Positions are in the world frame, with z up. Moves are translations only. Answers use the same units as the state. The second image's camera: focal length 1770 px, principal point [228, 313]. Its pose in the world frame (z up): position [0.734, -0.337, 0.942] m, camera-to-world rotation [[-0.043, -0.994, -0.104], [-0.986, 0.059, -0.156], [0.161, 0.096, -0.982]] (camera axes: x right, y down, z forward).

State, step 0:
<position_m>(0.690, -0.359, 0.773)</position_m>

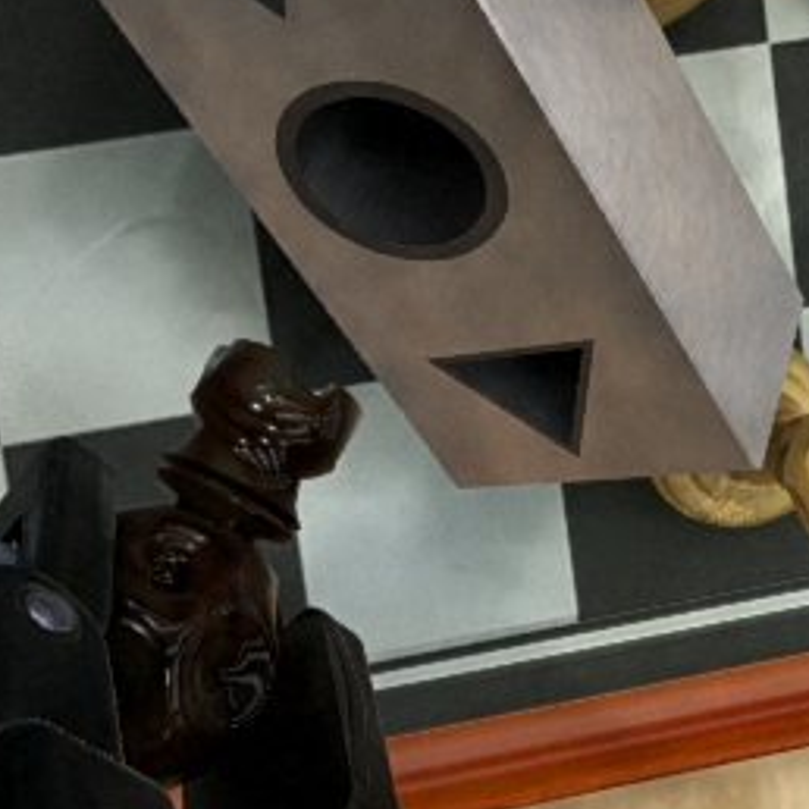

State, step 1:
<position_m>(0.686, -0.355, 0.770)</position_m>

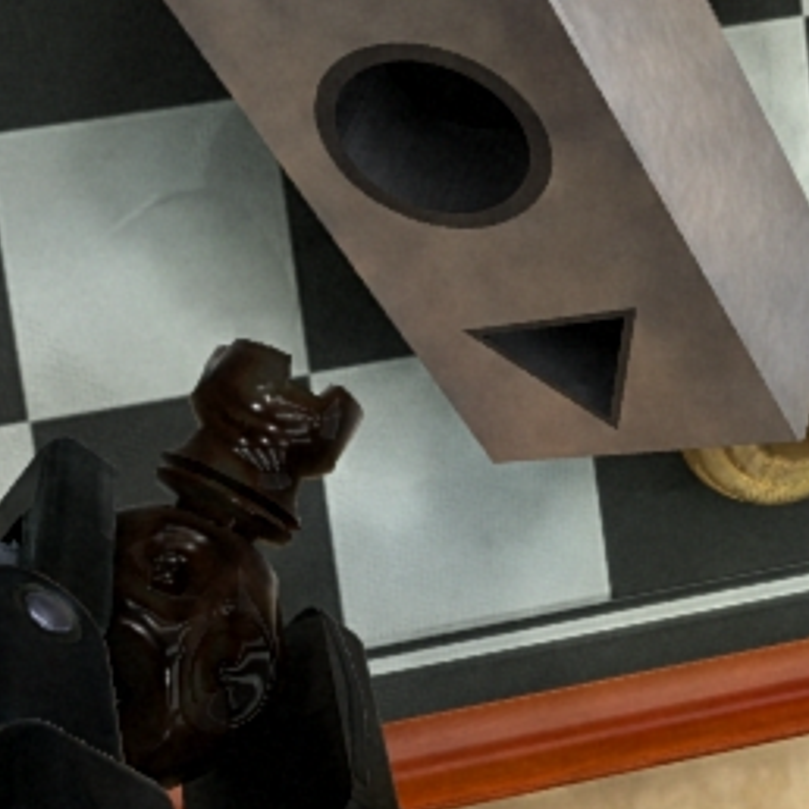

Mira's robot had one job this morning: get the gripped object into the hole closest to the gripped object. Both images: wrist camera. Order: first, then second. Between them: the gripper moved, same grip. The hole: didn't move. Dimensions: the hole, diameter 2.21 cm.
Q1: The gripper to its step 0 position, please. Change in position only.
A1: (0.004, -0.004, 0.003)
